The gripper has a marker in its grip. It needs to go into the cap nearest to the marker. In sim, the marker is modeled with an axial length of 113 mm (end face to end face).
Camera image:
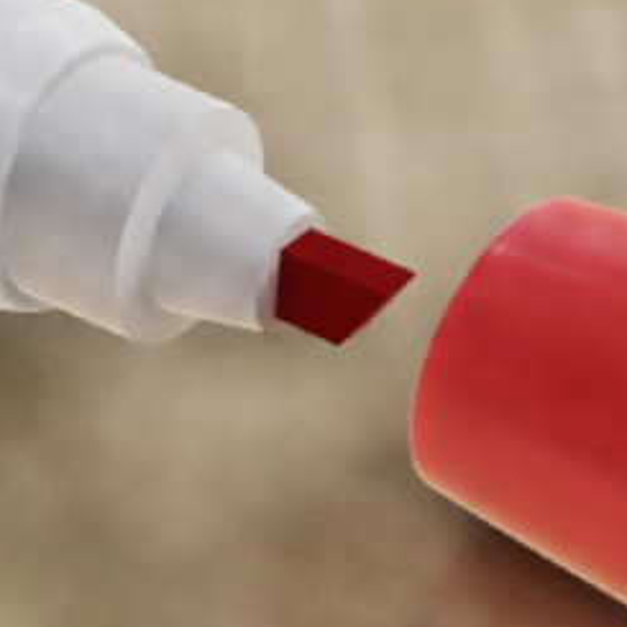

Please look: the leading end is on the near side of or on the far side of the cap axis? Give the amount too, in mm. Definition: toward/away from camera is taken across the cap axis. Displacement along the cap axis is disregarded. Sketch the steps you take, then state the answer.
Leading end at [400, 305], cap at [501, 344]
Gap along the axis ≈ 4.6 mm
Pushed straight in, it lands at [478, 339]
Its miss has a component of 23.1 px to the near side
Scale that way ≈ 8.25 px/mm
Offset = 23.1 / 8.25 = 2.8 mm
Final answer: near side, 2.8 mm
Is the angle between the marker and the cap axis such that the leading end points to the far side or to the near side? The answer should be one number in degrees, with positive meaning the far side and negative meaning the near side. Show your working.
Leading end at [400, 305]
20 mm back along its center line: [85, 168]
If it were straight, that would be at [90, 170]
The difference has a component of 5.3 px to the near side
At about 10.27 px/mm, that's 5.3 / 10.27 = 0.5 mm
Its rear end leans asin(0.5 / 20) = 1° that way, so its leading end points to the far side
Final answer: 1
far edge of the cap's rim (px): [551, 366]
